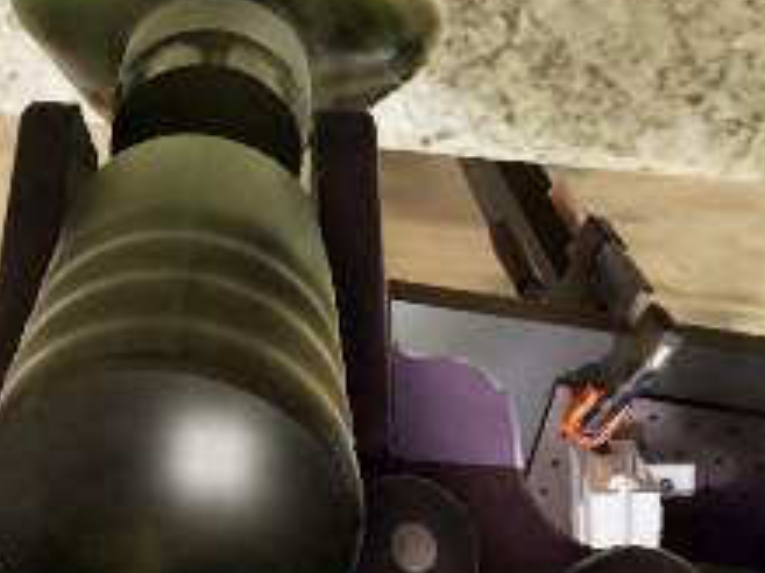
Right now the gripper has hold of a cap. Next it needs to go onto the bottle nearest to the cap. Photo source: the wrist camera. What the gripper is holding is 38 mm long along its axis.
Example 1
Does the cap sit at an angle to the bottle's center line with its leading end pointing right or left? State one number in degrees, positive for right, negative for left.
0
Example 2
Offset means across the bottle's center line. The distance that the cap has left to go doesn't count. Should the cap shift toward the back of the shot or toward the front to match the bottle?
Toward the front
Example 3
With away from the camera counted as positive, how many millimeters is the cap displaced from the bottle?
1.8 mm
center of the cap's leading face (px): (194, 253)
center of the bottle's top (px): (205, 154)
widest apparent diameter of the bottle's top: 195 px
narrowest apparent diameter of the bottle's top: 174 px
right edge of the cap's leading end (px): (325, 271)
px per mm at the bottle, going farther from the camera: 6.4
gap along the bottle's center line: 22.2 mm
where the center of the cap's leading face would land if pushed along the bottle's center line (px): (205, 165)
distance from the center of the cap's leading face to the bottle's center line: 1.8 mm
